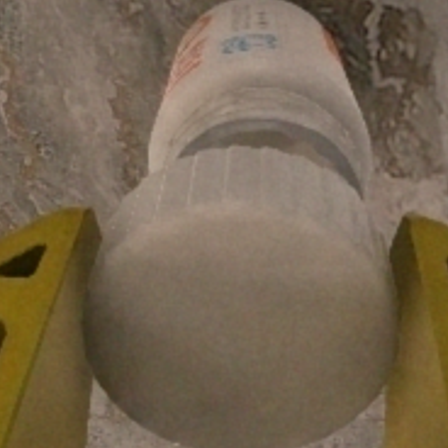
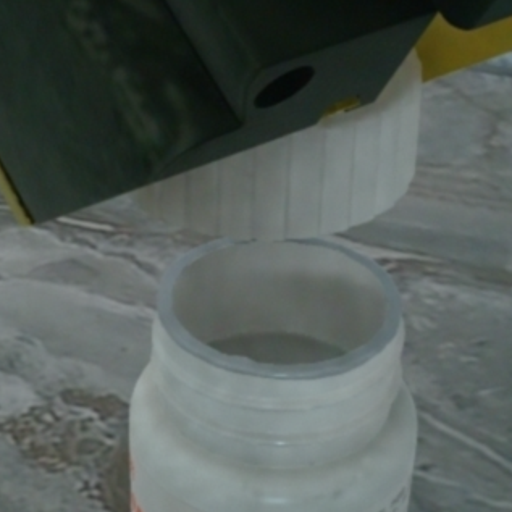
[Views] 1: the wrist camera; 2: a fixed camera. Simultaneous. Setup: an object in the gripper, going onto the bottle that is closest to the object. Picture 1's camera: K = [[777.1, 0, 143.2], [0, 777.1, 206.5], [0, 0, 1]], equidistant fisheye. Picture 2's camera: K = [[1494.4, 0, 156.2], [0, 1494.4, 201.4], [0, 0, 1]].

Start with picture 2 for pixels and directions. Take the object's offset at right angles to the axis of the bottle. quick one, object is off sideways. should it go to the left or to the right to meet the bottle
to the right
